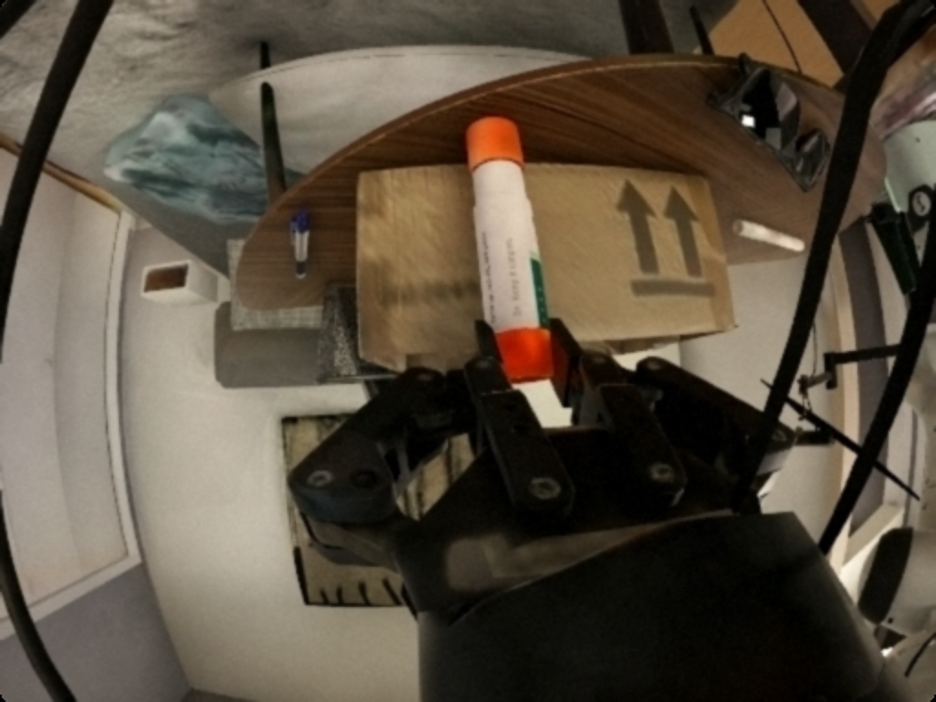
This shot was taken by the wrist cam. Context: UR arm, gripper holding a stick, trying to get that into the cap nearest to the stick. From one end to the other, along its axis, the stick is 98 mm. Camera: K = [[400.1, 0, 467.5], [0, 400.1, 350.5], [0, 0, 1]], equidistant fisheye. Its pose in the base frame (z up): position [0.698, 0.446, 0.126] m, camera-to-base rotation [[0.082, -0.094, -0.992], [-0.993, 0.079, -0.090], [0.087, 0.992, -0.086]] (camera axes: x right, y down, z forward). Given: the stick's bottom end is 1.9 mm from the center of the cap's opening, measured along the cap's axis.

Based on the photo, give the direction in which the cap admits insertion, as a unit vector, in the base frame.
[0.00, 0.00, -1.00]
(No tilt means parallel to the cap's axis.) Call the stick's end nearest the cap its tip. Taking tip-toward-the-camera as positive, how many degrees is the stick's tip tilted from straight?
-6 degrees
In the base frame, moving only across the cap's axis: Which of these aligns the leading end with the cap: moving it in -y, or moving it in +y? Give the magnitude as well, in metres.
0.0002 m -y
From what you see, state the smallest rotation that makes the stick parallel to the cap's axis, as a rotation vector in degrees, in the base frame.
[1, -6, 0]
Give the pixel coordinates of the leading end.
(497, 174)
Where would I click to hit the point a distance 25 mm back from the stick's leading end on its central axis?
(503, 218)
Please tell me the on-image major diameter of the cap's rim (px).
50
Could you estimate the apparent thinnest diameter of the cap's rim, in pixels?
24
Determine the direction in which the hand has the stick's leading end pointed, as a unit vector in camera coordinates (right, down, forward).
[-0.09, -0.98, 0.18]
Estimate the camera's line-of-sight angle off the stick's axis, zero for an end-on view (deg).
55
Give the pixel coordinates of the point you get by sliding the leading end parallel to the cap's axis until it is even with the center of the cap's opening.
(496, 171)
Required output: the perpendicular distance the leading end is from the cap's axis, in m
0.0002
